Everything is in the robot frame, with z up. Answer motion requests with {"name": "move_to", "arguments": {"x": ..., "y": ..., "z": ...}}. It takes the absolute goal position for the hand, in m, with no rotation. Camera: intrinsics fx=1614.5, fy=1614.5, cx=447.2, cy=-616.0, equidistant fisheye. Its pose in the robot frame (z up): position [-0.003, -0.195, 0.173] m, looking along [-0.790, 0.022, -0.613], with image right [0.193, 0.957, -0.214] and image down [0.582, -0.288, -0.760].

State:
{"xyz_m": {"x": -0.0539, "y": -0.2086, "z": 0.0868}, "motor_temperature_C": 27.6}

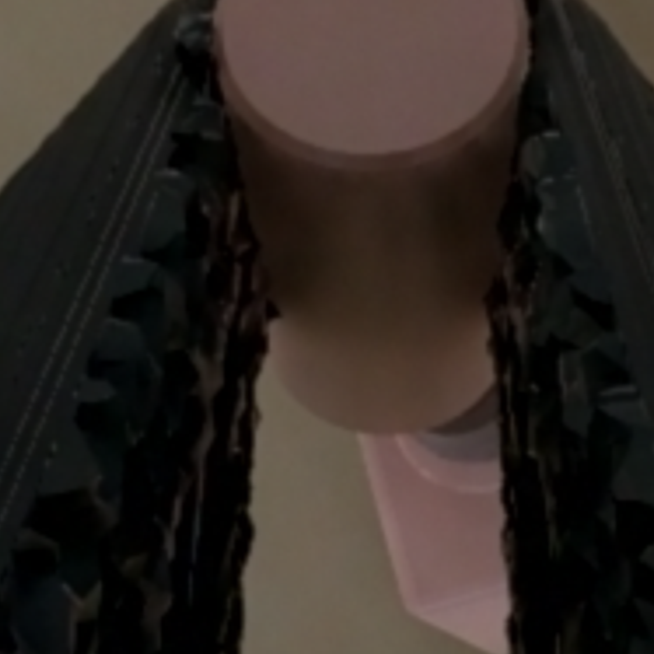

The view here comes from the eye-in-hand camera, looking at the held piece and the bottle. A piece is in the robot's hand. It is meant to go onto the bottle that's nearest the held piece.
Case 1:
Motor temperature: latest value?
27.6 C
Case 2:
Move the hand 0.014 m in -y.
{"name": "move_to", "arguments": {"x": -0.0539, "y": -0.2226, "z": 0.0868}}
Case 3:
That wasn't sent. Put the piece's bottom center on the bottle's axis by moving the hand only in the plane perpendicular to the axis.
{"name": "move_to", "arguments": {"x": -0.0530, "y": -0.2068, "z": 0.0868}}
